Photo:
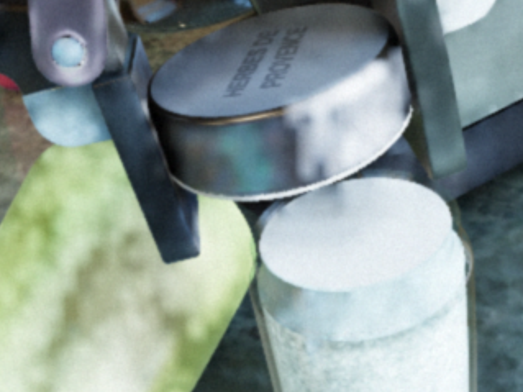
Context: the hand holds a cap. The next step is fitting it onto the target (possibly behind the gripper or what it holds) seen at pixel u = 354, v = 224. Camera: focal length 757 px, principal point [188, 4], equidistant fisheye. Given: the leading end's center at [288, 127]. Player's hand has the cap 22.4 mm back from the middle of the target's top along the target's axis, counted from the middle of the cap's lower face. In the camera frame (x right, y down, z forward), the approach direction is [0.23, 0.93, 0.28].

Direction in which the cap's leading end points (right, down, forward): [0.28, 0.92, 0.28]
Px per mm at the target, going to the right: 5.3
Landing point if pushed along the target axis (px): [308, 229]
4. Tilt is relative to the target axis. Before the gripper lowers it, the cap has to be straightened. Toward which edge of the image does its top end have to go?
Right
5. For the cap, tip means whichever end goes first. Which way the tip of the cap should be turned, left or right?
It should be turned to the left.
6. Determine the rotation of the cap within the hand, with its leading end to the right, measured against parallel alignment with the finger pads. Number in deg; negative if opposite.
-1
